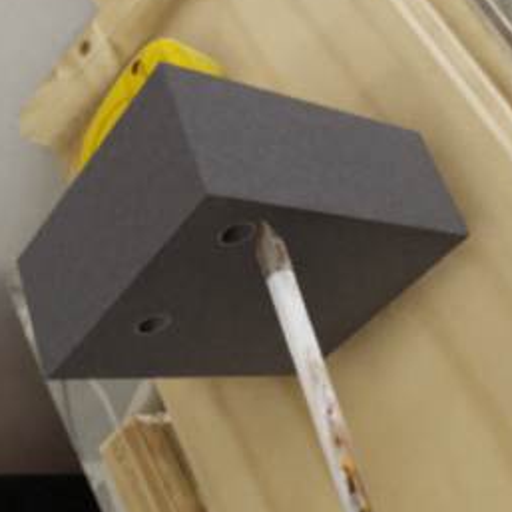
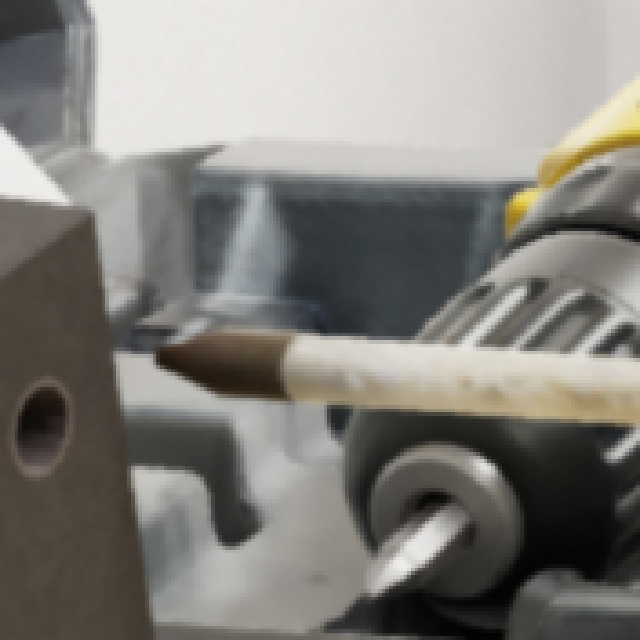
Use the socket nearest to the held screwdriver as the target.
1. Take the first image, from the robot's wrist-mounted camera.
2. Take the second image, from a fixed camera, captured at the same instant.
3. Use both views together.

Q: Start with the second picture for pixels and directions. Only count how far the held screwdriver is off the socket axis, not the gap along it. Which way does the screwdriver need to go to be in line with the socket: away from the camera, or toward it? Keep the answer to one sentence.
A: It needs to go toward the camera.

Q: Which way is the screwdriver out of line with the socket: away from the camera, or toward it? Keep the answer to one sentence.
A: It is out of line away from the camera.

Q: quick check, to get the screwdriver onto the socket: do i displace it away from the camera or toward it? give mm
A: toward the camera, 7.3 mm

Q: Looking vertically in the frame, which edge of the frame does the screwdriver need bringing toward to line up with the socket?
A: The bottom edge

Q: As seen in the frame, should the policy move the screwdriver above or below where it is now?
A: Below

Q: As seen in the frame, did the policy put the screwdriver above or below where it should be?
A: Above

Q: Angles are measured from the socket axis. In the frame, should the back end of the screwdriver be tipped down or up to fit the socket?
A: down

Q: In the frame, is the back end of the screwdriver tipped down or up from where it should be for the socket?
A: up

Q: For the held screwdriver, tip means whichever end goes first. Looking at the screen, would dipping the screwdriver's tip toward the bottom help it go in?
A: No
